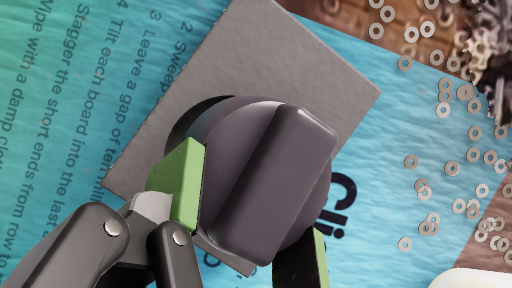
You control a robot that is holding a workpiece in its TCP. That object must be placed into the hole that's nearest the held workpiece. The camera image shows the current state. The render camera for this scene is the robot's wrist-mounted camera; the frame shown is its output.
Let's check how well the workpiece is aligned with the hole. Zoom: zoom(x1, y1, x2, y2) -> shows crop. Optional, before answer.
zoom(70, 18, 340, 288)
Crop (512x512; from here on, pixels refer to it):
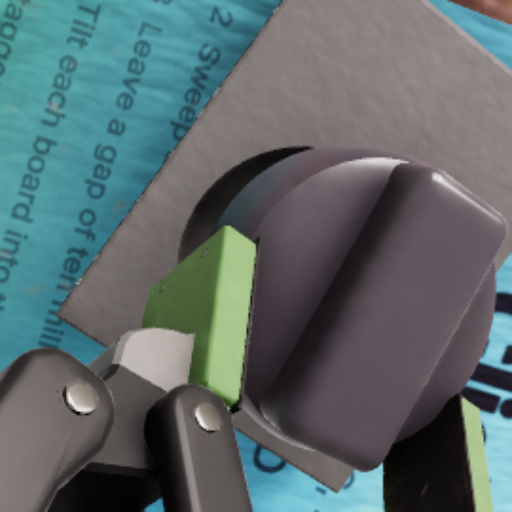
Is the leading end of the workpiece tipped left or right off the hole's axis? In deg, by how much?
Left, 15 degrees
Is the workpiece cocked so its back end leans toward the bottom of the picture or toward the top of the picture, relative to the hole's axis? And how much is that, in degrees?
Down, 2 degrees
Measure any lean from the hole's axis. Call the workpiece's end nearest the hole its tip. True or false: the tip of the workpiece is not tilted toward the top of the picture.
False
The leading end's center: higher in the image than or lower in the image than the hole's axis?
Higher
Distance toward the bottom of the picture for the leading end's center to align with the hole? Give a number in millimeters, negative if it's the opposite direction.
+1.8
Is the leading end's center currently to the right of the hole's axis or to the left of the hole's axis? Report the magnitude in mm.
Right, 2.0 mm
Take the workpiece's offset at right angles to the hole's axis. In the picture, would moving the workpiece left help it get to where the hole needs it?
Yes
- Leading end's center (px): (336, 291)
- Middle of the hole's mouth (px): (302, 270)
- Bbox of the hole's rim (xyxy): [177, 146, 420, 388]
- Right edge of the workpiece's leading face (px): (458, 278)
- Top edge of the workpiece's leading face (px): (338, 145)
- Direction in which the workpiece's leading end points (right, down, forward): [-0.45, -0.15, 0.88]
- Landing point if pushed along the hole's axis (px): (310, 263)
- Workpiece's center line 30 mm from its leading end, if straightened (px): (366, 323)
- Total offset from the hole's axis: 2.7 mm
